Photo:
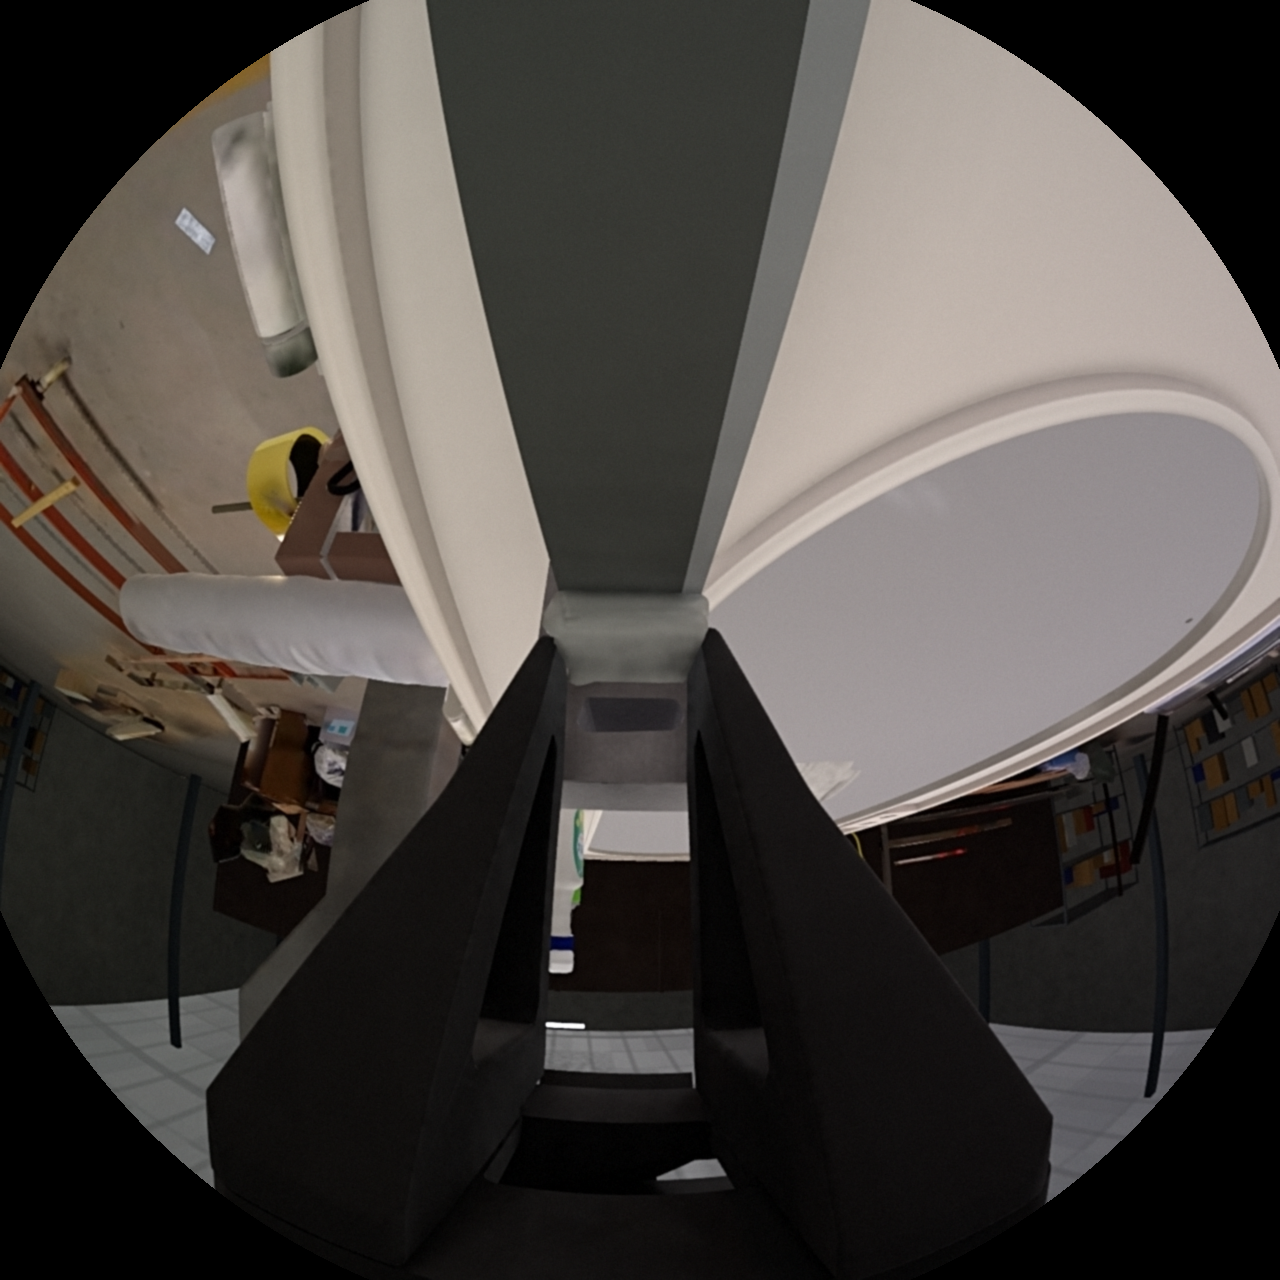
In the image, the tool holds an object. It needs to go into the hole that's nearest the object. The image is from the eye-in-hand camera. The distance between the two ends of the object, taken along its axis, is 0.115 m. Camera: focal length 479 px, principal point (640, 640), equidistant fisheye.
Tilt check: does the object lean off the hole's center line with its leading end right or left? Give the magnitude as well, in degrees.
left, 1°
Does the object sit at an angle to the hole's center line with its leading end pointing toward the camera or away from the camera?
away
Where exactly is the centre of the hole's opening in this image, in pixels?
(630, 715)
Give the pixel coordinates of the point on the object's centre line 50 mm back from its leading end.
(632, 507)
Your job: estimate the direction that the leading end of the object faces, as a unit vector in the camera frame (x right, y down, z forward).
[-0.03, 0.34, 0.94]
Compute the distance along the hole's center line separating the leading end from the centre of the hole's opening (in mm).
24 mm
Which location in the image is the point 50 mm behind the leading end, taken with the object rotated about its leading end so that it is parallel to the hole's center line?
(623, 441)
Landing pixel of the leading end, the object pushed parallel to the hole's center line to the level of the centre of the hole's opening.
(630, 716)
